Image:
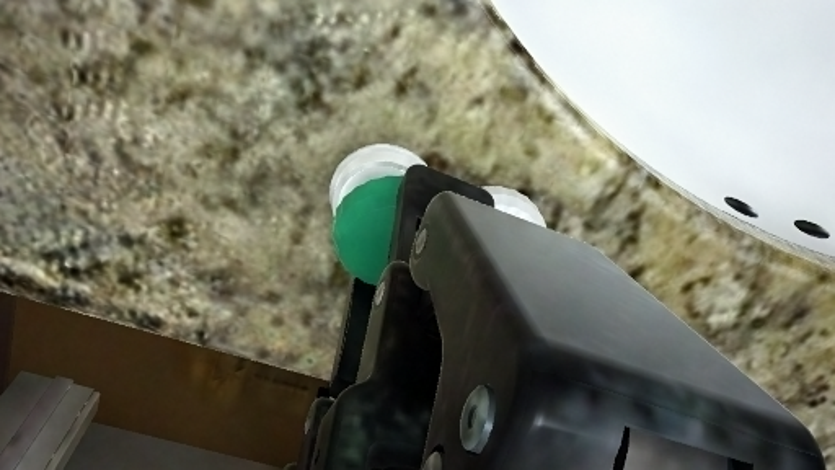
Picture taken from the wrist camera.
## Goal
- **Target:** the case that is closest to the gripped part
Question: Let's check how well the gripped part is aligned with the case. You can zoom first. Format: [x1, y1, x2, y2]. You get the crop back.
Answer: [290, 70, 560, 340]
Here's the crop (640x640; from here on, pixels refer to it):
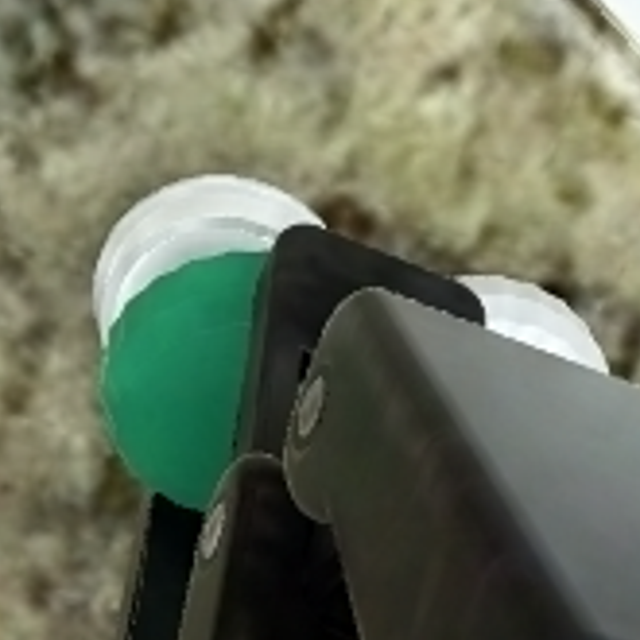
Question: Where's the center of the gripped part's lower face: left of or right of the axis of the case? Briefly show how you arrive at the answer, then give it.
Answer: Leading end at [258, 364], case at [219, 327]
Gap along the axis ≈ 15.7 mm
Pushed straight on, it lands at [259, 302]
Its miss has a component of 38.9 px right
Scale that way ≈ 8.91 px/mm
Offset = 38.9 / 8.91 = 4.4 mm
Answer: right
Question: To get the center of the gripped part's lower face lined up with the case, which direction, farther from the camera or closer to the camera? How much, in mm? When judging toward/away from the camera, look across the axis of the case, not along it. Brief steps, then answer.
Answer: Leading end at [258, 364], case at [219, 327]
Gap along the axis ≈ 15.7 mm
Pushed straight on, it lands at [259, 302]
Its miss has a component of 27.5 px closer to the camera
Scale that way ≈ 8.1 px/mm
Offset = 27.5 / 8.1 = 3.4 mm
Answer: farther, 3.4 mm
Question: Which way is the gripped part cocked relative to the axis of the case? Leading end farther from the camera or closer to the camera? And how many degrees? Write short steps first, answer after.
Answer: If it were straight, the gripped part would be seen about 26° from end-on
It's seen about 45° from end-on
Its rear end leans 45 - 26 = 19° farther from the camera, so its leading end points closer to the camera
Answer: closer, 19°
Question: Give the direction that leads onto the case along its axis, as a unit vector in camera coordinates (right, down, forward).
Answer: [-0.01, -0.46, 0.89]
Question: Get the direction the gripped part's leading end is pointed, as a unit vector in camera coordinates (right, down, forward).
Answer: [-0.04, -0.72, 0.70]
